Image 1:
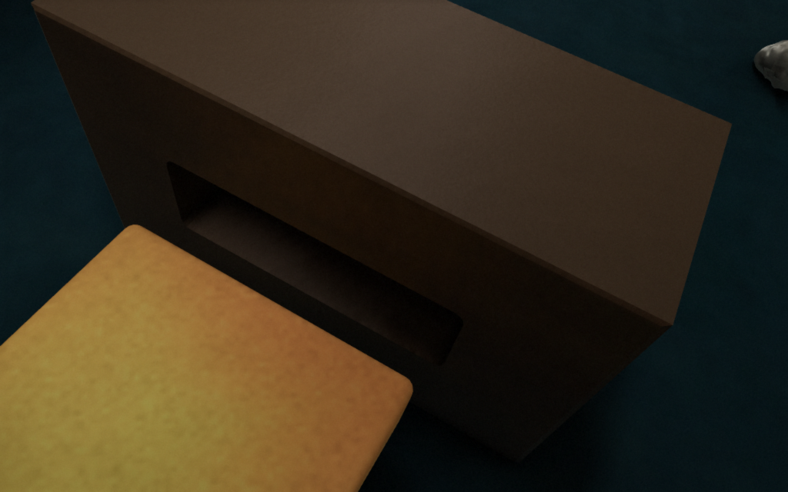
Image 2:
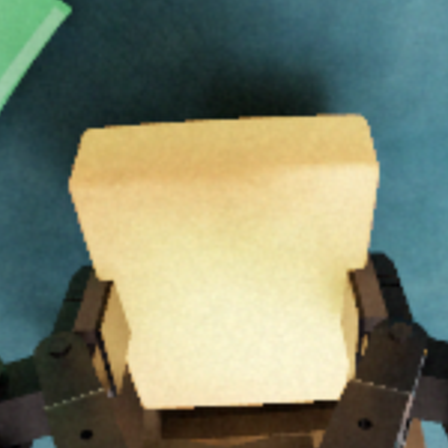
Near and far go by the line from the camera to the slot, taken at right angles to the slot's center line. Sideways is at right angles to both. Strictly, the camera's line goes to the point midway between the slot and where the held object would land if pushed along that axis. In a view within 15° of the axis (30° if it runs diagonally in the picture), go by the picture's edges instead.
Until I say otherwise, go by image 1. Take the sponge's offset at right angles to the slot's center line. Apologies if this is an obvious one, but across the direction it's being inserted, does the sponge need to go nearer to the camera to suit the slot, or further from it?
nearer
